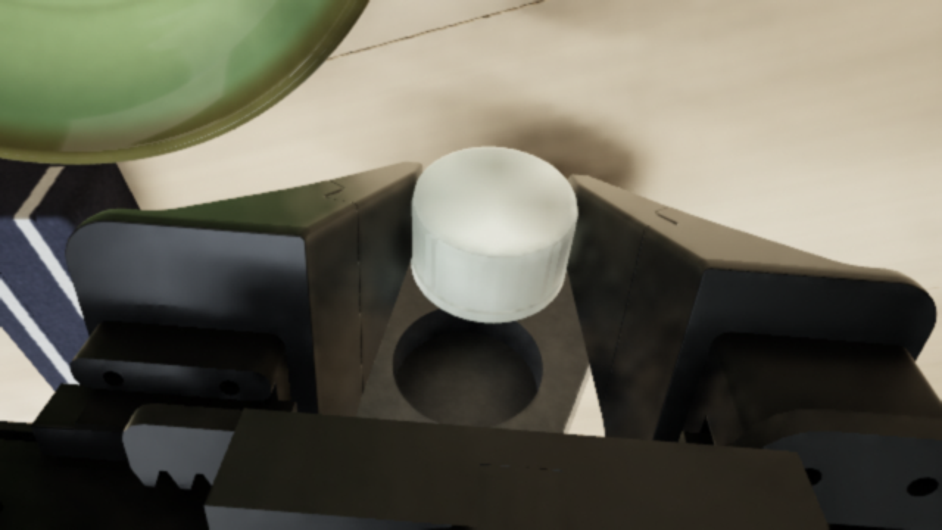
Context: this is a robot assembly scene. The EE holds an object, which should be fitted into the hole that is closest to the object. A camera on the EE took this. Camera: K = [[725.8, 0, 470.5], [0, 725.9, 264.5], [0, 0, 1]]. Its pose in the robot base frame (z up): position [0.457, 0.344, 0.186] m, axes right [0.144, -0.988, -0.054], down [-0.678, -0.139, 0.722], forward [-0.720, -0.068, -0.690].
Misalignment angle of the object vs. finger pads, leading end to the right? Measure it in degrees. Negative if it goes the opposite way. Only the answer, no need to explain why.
0
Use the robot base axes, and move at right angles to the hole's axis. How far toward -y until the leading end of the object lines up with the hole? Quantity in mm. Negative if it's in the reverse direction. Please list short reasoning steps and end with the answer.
Move to the right ≈ -2.5 mm, along [0.09, -1.00, 0.02]
Move further from the camera ≈ -1.9 mm, along [0.00, -0.02, -1.00]
y: -2.5 × -1.0 + -1.9 × -0.02 = 2.5 mm
Answer: -2.5
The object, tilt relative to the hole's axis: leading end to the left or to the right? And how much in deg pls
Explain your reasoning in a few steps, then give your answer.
Leading end at [488, 263]
10 mm back along its center line: [491, 229]
If it were straight, that would be at [491, 229]
The difference has a component of 0.1 px to the right
At about 4.98 px/mm, that's 0.1 / 4.98 = 0.0 mm
Its rear end leans asin(0.0 / 10) = 0° that way
Answer: 0°
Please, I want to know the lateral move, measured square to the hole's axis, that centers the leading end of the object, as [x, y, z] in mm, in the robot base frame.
[-0.2, 2.5, 1.9]
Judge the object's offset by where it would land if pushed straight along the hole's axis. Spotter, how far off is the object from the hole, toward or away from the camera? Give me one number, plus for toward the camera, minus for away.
-1.9 mm
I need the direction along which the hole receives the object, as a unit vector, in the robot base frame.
[-1.00, -0.09, 0.00]
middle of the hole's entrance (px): [467, 362]
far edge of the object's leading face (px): [492, 211]
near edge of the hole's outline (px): [461, 428]
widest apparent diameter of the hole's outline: 150 px
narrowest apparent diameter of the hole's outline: 122 px
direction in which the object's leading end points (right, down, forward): [-0.06, 0.68, 0.74]
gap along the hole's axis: 33.1 mm
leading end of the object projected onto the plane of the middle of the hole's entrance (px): [478, 357]
